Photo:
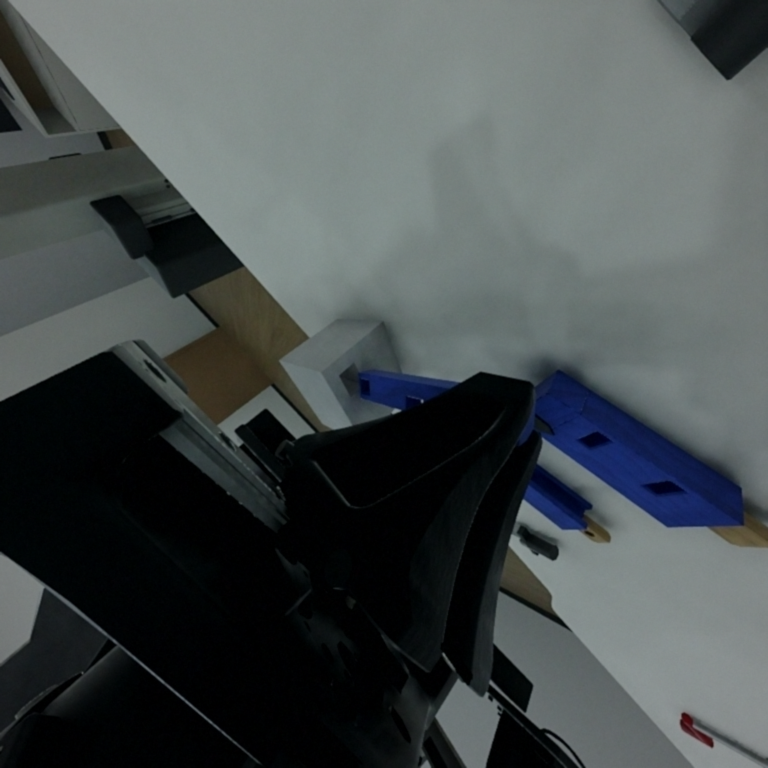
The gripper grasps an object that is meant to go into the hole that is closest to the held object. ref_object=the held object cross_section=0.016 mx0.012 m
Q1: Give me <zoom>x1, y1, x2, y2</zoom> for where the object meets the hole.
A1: <zoom>320, 340, 470, 490</zoom>
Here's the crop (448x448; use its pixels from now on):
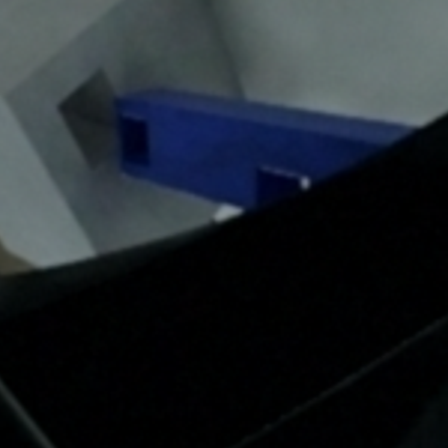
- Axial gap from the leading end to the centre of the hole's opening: 3.8 mm
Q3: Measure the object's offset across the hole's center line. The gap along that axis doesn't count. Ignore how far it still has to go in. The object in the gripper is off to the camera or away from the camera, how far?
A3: Away from the camera, 8.7 mm.
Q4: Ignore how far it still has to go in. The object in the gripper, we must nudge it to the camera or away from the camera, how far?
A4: To the camera, 8.7 mm.
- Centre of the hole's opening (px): (96, 119)
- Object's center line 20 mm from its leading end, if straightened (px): (212, 150)
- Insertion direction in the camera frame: [-0.72, -0.19, 0.67]
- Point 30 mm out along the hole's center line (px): (207, 150)
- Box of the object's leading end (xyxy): [113, 86, 165, 174]
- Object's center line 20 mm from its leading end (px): (205, 144)
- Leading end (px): (140, 129)
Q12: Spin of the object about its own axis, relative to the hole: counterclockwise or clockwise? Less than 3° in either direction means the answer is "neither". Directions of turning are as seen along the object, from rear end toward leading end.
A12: Clockwise
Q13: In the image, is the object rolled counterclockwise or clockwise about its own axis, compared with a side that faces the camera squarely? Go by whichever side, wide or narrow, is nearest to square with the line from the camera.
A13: Counterclockwise
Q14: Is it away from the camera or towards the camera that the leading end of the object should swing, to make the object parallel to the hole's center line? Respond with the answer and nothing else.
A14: Towards
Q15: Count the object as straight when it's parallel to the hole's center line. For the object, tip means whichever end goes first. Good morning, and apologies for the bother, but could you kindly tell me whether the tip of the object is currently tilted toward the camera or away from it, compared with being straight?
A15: Away
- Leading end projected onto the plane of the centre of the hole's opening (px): (128, 126)
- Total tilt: 7°
